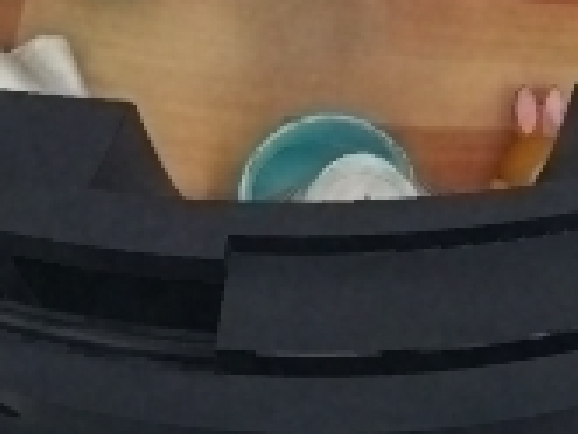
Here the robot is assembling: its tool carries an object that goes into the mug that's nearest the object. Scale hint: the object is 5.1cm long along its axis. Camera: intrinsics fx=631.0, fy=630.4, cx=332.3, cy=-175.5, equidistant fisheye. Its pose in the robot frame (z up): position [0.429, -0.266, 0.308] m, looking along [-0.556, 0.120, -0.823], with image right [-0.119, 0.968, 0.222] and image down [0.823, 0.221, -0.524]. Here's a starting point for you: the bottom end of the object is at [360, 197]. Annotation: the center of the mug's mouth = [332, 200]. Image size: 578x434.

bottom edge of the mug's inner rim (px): [332, 282]
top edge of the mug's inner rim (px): [332, 118]
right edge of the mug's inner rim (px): [414, 198]
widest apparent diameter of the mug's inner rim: 169 px
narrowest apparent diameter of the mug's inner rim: 163 px
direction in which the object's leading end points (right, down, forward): [0.04, 0.46, 0.89]
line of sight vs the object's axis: 7°
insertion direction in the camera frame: [-0.22, 0.52, 0.82]
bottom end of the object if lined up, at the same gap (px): [336, 201]
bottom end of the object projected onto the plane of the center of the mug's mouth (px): [355, 197]
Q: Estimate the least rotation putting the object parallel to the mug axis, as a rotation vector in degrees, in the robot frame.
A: [-14, -7, 0]
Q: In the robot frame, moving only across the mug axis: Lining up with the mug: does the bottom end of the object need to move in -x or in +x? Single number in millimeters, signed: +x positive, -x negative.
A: 2.0
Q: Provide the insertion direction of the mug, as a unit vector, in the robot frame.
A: [0.00, 0.00, -1.00]
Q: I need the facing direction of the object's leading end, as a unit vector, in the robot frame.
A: [-0.12, 0.24, -0.96]
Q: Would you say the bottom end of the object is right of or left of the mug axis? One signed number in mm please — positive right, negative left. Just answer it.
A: 7.7
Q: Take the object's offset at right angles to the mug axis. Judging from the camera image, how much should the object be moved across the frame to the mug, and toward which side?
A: 7.7 mm toward the left
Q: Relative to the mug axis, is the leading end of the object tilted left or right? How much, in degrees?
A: Can't tell exactly from this view: probably between 9° left and 31° right. A closer look or another angle would help.
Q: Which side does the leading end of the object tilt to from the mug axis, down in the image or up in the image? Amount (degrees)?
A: Hard to tell from this view: probably between 23° up and 16° down. I'd look again from closer, or from another side.
